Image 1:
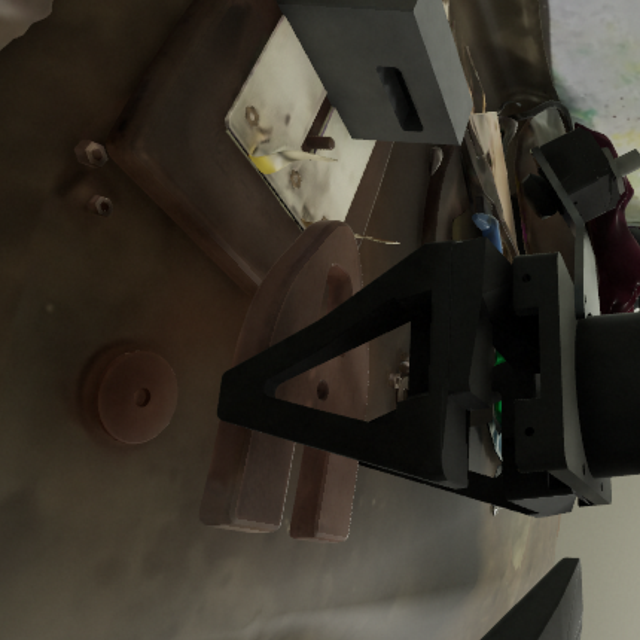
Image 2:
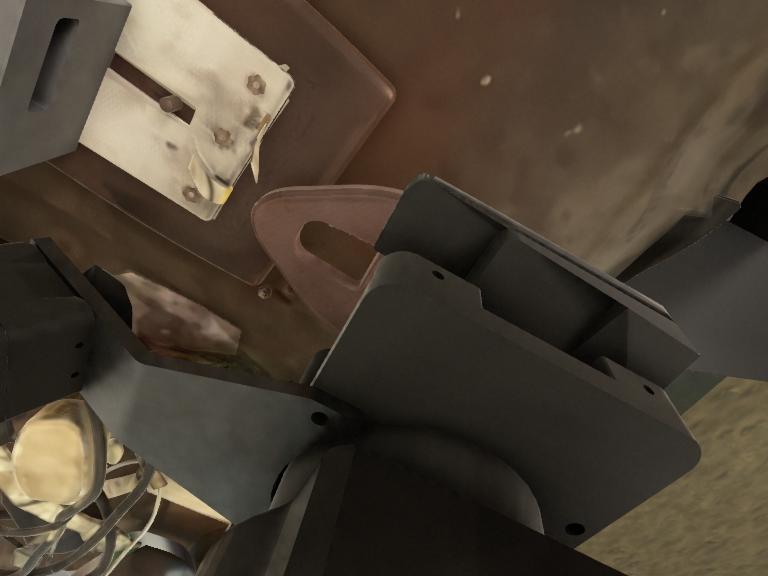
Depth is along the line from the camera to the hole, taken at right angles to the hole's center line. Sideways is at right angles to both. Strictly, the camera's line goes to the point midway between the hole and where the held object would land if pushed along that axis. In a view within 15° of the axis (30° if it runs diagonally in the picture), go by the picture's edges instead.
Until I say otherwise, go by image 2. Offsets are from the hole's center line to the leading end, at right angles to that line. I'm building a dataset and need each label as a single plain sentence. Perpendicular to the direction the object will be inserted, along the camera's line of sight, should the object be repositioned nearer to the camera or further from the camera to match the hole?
It should be repositioned nearer to the camera.

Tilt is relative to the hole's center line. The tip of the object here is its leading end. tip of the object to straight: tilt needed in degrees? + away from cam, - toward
-8°

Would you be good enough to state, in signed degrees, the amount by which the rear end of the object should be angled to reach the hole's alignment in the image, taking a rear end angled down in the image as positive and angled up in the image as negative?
+7°
